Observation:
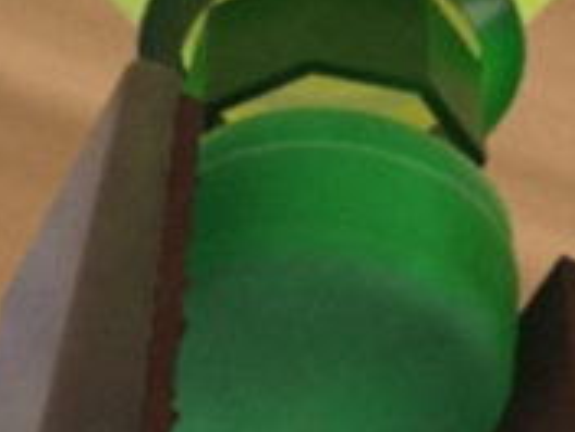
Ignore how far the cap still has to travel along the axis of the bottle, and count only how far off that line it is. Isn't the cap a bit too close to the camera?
No
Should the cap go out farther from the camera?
No
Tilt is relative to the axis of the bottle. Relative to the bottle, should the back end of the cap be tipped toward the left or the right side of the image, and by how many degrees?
Toward the right side, 4.2 degrees
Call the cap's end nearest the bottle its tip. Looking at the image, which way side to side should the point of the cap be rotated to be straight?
Left
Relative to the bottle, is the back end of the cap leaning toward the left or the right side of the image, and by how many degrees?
Toward the left side, 4.2 degrees
